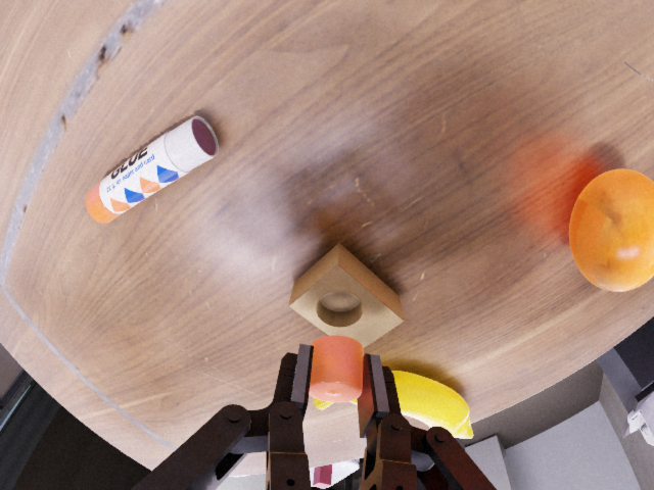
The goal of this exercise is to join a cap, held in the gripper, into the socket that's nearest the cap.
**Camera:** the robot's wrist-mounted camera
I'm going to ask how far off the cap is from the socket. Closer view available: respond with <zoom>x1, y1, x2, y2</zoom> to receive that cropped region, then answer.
<zoom>260, 220, 450, 410</zoom>
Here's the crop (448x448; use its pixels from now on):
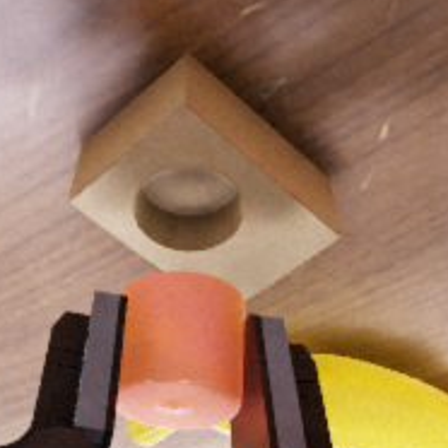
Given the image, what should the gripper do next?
Swing the cap's rear end 12° toward the viewer, pivoting on its leading end. Then slide it straight in.
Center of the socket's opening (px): [188, 211]
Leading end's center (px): [182, 304]
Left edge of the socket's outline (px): [133, 208]
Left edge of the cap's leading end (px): [120, 299]
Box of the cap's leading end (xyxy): [120, 270, 244, 333]
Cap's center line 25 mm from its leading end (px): [174, 408]
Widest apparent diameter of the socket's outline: 111 px
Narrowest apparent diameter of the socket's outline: 85 px
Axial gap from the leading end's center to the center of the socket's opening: 32.3 mm
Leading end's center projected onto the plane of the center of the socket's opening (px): [186, 210]
